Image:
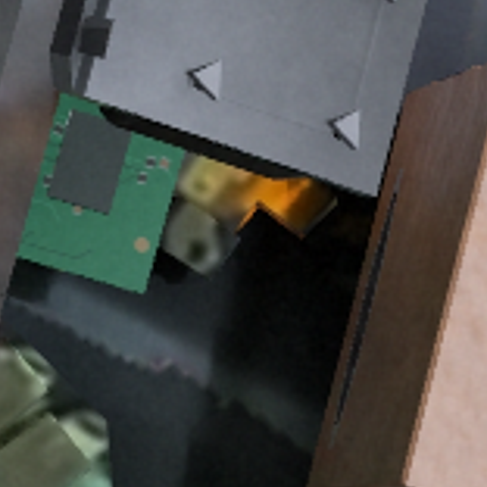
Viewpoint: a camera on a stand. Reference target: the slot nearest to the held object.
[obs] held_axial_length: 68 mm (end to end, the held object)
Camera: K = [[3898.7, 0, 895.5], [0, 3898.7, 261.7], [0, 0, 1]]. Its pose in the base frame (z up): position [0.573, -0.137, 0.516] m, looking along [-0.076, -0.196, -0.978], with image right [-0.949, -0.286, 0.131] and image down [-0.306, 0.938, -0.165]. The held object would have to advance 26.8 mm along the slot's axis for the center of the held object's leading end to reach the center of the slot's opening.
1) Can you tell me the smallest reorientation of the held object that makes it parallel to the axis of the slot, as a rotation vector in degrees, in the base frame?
[0, -5, 1]
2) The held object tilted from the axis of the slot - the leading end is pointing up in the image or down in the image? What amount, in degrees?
0°
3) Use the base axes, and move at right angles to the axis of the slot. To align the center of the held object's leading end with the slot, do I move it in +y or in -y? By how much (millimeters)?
+y, 9.2 mm
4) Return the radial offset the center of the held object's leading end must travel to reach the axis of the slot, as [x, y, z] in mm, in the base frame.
[-2.2, 9.2, 4.5]
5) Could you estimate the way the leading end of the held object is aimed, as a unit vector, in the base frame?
[-0.97, -0.05, -0.23]
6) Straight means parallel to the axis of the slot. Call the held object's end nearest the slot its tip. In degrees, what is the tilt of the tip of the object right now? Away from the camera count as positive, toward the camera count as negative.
-5°
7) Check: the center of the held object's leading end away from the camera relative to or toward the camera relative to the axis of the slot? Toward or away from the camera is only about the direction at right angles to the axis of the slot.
away
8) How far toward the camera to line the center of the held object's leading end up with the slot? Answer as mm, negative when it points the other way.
6.2
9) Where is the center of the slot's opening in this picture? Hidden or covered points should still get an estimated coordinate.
(366, 307)
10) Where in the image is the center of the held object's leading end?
(175, 181)
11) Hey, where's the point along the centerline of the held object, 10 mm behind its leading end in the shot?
(98, 157)
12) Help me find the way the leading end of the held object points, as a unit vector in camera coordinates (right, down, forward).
[0.91, 0.29, 0.31]
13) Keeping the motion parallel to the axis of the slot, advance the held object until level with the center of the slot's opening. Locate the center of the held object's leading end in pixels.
(372, 240)
